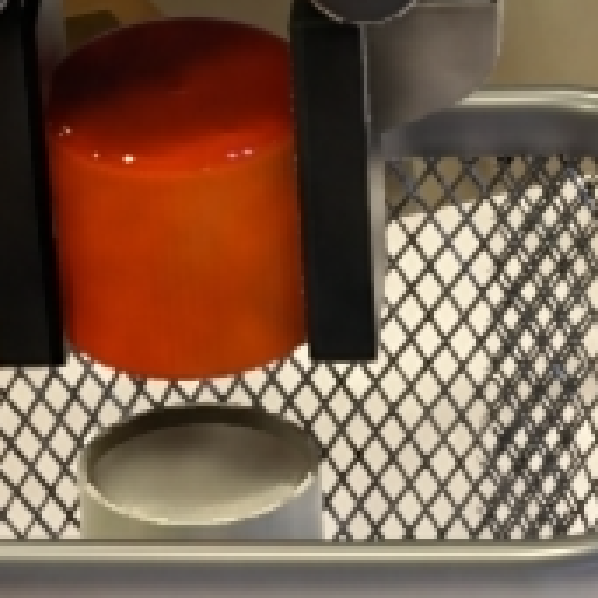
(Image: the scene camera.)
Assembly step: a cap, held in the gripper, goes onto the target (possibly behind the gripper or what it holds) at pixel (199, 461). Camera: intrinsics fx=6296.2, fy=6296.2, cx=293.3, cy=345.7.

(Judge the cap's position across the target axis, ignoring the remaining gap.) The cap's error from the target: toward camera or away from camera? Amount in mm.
Away from camera, 4.1 mm.
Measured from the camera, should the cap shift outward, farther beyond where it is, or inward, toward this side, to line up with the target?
Inward
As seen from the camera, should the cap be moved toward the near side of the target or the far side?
near
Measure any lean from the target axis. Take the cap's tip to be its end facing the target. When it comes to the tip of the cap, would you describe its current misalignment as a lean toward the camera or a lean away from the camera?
Away
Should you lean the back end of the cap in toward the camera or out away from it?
away
